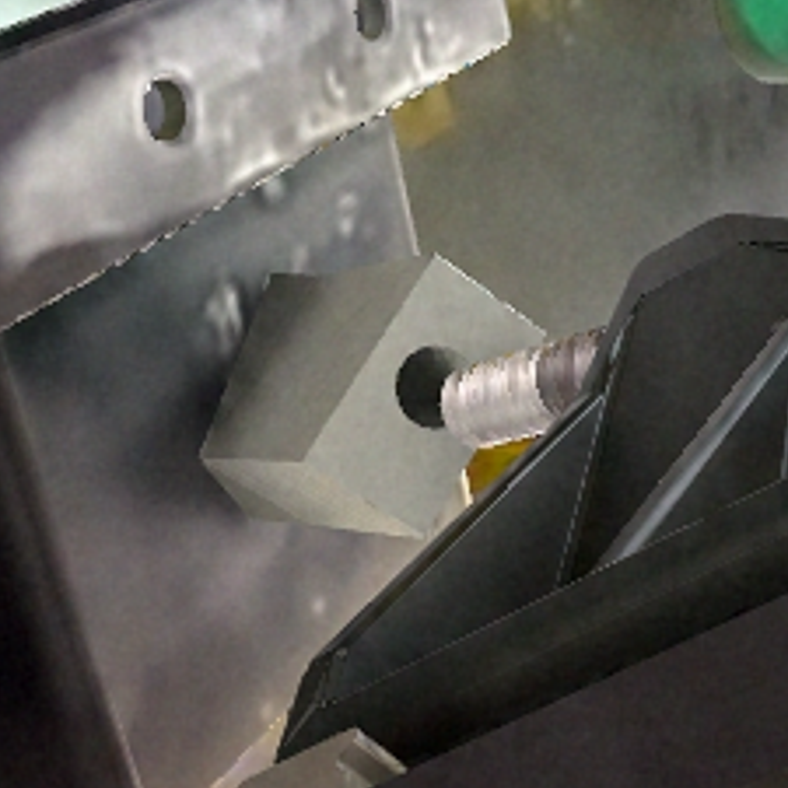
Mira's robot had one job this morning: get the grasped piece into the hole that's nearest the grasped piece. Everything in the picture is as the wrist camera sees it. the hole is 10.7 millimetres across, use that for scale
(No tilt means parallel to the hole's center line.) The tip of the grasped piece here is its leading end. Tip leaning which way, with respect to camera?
Toward the camera.
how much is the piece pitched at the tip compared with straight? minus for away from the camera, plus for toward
+15°
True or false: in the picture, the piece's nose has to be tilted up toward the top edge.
True
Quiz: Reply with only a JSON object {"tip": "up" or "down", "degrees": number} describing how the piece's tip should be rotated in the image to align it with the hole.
{"tip": "up", "degrees": 8}
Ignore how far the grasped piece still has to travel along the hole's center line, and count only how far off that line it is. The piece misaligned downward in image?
Yes
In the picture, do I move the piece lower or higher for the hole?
Move it higher in the picture.
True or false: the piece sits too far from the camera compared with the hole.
False
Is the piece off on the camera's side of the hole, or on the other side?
the camera's side
